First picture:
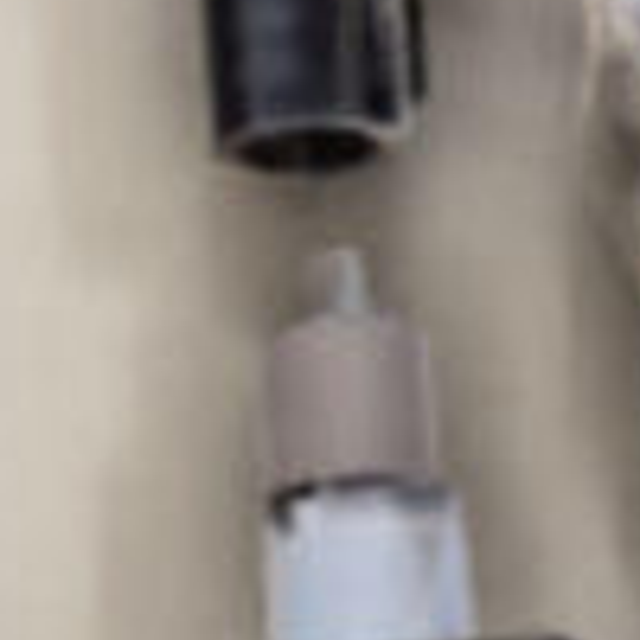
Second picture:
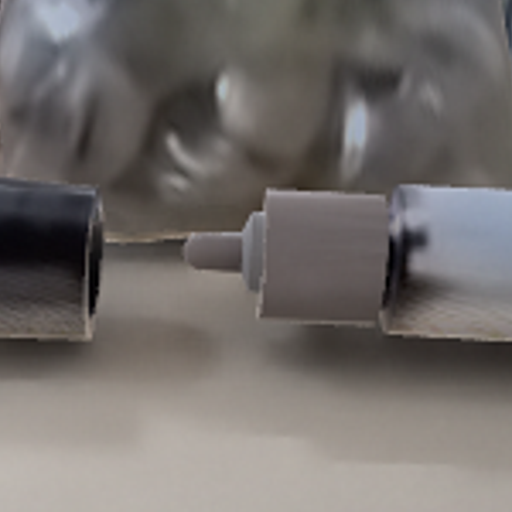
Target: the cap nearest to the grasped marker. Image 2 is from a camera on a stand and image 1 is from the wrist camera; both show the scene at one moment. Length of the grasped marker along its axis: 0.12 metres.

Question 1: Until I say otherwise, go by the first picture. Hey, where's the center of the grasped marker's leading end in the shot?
[333, 247]
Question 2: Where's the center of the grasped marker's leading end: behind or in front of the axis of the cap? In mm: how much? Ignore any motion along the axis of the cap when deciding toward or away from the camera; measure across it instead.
2 mm in front
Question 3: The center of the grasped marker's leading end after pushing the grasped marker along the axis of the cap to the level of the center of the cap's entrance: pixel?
[327, 141]
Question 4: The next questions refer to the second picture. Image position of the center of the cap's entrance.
[94, 265]
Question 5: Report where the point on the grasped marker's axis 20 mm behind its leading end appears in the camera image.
[348, 260]
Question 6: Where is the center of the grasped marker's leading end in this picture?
[183, 251]
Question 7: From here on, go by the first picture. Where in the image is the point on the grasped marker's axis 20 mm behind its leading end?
[351, 453]
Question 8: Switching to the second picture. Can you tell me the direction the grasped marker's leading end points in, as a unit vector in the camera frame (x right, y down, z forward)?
[-1.00, -0.06, 0.04]
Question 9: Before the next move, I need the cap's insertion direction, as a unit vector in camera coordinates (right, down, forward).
[-1.00, -0.08, 0.05]
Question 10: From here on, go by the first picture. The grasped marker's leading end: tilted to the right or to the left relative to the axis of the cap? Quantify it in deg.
1° left
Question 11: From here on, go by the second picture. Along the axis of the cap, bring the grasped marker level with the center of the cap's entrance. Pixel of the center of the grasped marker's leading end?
[96, 244]
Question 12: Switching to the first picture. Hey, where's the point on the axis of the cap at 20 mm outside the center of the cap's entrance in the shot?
[321, 349]
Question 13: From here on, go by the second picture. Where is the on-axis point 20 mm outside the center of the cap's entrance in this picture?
[258, 277]
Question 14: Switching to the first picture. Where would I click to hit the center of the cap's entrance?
[309, 149]
